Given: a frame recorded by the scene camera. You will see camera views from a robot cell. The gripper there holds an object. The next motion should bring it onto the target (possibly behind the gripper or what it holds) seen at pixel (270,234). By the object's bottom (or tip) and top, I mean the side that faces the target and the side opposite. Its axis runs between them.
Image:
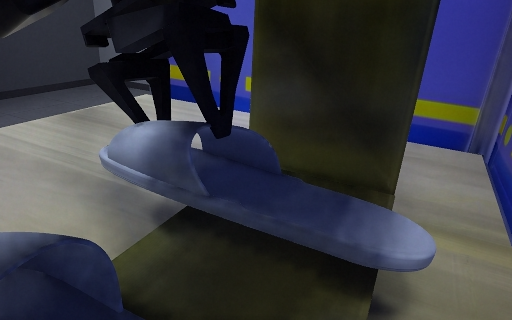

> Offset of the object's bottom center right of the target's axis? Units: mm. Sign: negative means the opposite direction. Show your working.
Bottom at (244,196), target at (270,234)
Gap along the axis ≈ 18.7 mm
Pushed straight on, it lands at (243,217)
Its miss has a component of 27.4 px left
Scale that way ≈ 1.33 px/mm
Offset = 27.4 / 1.33 = 20.6 mm
Final answer: -20.6

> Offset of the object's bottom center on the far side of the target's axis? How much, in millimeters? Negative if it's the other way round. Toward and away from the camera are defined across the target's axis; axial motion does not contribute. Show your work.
Bottom at (244,196), target at (270,234)
Gap along the axis ≈ 18.7 mm
Pushed straight on, it lands at (243,217)
Its miss has a component of 15.0 px away from the camera
Scale that way ≈ 0.74 px/mm
Offset = 15.0 / 0.74 = 20.3 mm
Final answer: 20.3

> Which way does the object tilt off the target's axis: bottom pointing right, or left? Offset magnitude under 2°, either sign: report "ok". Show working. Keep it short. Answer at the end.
Bottom at (244,196)
50 mm back along its center line: (255,131)
If it were straight, that would be at (247,133)
The difference has a component of 7.3 px right
At about 1.4 px/mm, that's 7.3 / 1.4 = 5.2 mm
Its top leans asin(5.2 / 50) = 6° that way, so its bottom points left
Final answer: left

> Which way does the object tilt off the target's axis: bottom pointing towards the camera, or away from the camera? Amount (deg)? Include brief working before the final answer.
If it were straight, the object would be seen about 61° from end-on
It's seen about 71° from end-on
Its top leans 71 - 61 = 10° away from the camera, so its bottom points towards the camera
Final answer: towards, 10°
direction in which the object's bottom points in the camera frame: [-0.16, 0.96, 0.23]
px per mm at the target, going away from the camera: 0.8
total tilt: 11°
